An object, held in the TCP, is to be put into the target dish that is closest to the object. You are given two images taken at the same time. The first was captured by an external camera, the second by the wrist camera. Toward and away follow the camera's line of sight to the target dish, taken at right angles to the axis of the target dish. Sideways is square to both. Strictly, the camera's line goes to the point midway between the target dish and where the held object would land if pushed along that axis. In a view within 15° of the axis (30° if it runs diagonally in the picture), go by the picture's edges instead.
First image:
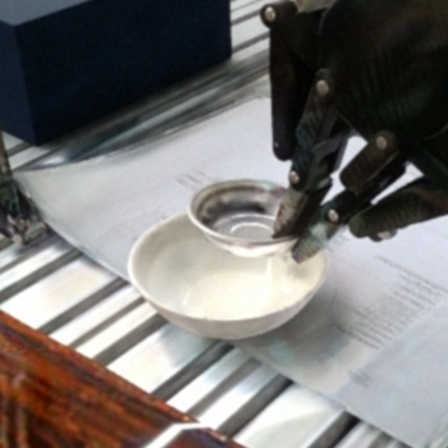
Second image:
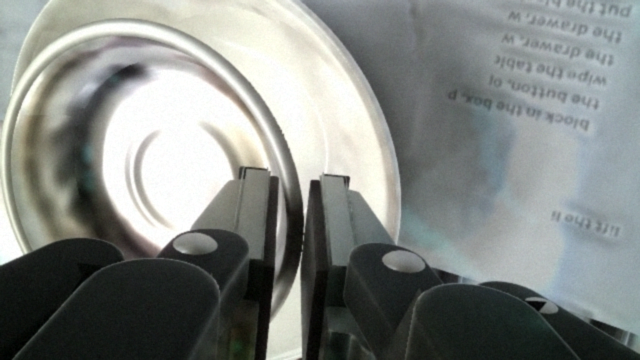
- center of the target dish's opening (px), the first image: x=229, y=258
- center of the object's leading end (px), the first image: x=252, y=235
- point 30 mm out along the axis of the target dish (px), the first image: x=226, y=209
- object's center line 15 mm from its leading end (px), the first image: x=253, y=209
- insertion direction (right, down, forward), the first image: [-0.05, 0.80, 0.59]
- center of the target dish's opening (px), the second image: x=183, y=179
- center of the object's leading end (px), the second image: x=183, y=179
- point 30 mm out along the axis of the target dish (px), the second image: x=95, y=232
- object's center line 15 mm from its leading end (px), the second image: x=138, y=200
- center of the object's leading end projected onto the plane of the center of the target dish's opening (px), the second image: x=221, y=157
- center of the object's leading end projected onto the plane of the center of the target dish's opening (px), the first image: x=252, y=258

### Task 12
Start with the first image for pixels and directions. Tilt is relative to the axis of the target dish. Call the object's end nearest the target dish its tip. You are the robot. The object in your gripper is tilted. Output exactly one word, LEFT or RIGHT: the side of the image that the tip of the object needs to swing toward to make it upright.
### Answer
RIGHT

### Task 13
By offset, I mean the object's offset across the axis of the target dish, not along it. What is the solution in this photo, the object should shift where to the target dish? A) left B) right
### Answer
A

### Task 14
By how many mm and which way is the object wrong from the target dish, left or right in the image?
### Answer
12.1 mm right

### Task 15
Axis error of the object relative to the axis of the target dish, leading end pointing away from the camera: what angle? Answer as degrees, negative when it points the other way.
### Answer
-3.5

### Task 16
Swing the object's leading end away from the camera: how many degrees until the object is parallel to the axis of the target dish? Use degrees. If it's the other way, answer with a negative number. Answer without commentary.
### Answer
+3.5
